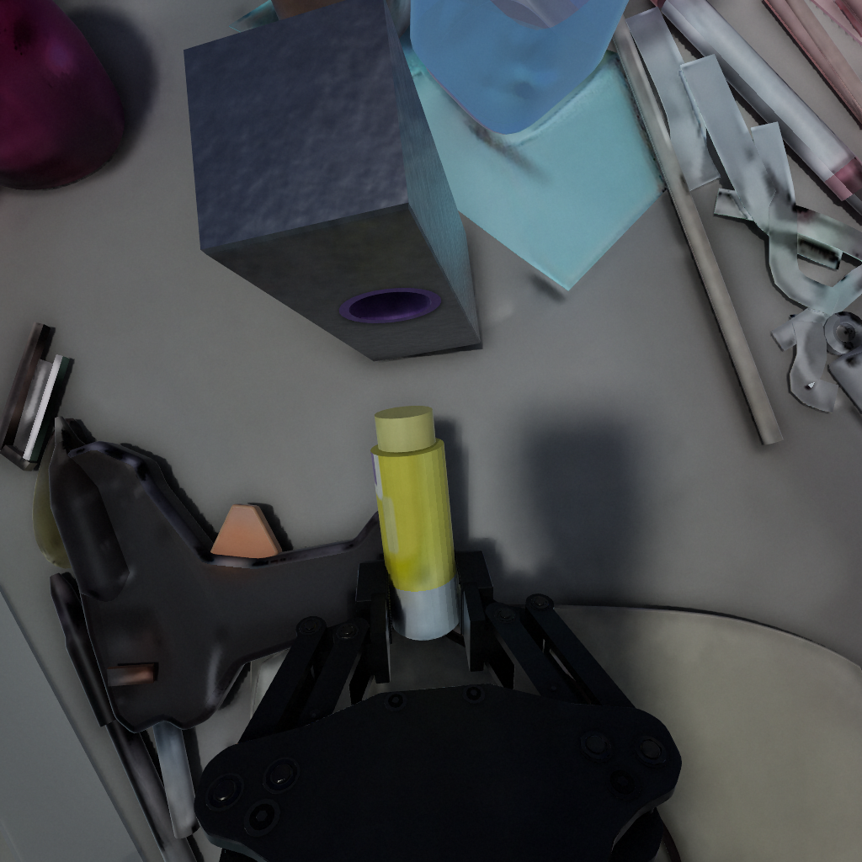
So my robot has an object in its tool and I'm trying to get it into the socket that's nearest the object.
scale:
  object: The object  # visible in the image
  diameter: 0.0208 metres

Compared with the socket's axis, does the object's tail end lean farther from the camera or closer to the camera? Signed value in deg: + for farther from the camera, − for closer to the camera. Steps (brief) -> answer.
If it were straight, the object would be seen about 82° from end-on
It's seen about 101° from end-on
Its tail end leans 101 - 82 = 19° farther from the camera, so its leading end points closer to the camera
Answer: 19

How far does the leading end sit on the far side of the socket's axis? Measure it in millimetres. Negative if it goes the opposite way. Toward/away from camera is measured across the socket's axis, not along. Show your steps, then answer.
Leading end at (403, 411), socket at (390, 307)
Gap along the axis ≈ 26.5 mm
Pushed straight in, it lands at (392, 319)
Its miss has a component of 12.5 px farther from the camera
Scale that way ≈ 1.16 px/mm
Offset = 12.5 / 1.16 = 10.8 mm
Answer: 10.8
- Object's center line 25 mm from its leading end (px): (412, 496)
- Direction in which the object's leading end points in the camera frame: [-0.10, -0.97, -0.23]
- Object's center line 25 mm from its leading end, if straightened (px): (414, 502)
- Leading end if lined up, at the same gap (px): (402, 406)
